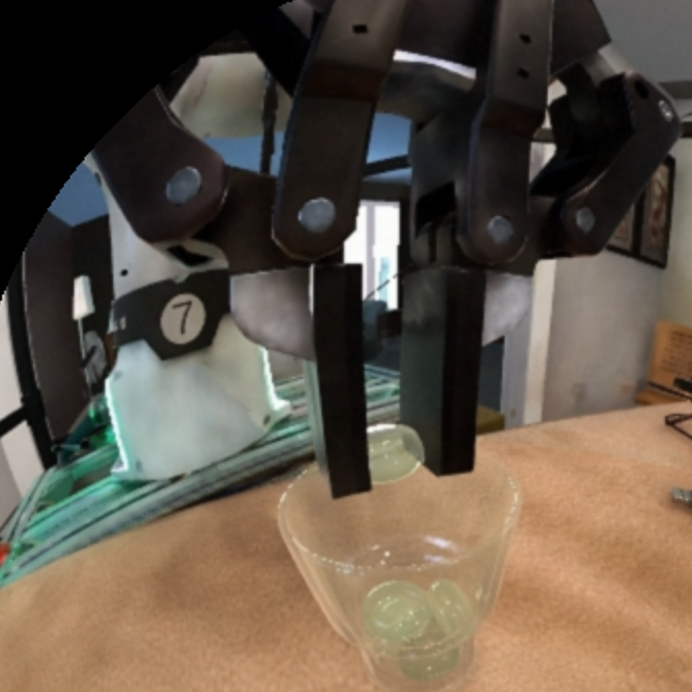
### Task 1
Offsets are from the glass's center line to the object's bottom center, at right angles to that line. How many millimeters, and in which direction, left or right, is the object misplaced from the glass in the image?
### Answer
2.2 mm, left
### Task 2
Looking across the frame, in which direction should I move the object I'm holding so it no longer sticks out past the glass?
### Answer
To the right.
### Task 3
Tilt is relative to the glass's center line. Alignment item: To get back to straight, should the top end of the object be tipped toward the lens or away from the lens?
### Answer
The top end should be tipped 4° toward the lens.
